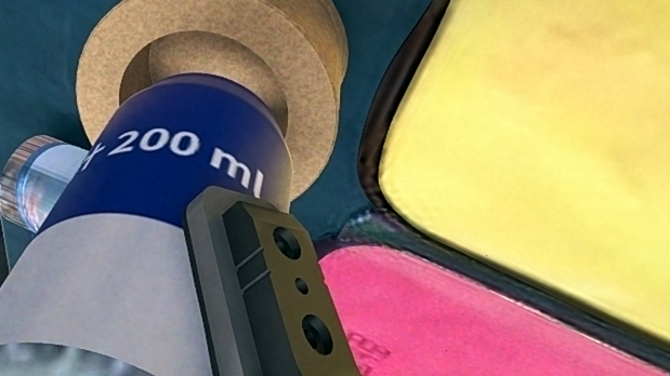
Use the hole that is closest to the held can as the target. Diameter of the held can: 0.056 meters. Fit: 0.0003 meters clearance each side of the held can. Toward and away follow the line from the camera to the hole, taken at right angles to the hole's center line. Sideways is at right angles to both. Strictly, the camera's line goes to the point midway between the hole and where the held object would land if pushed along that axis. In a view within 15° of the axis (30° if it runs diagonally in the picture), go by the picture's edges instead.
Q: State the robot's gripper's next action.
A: Tilt the held can's rear end 2 deg left and 2 deg to the near side, pivoting on its leading end. Move the held can 4.9 mm left and 1.2 mm to the near side. Then guide it straight in.
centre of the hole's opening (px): (201, 112)
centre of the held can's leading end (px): (203, 143)
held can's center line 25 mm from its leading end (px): (184, 195)
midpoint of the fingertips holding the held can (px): (147, 292)
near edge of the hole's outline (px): (233, 39)
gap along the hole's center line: 14.4 mm
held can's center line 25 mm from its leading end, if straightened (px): (182, 191)
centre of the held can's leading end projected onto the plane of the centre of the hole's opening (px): (213, 121)
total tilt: 3 deg
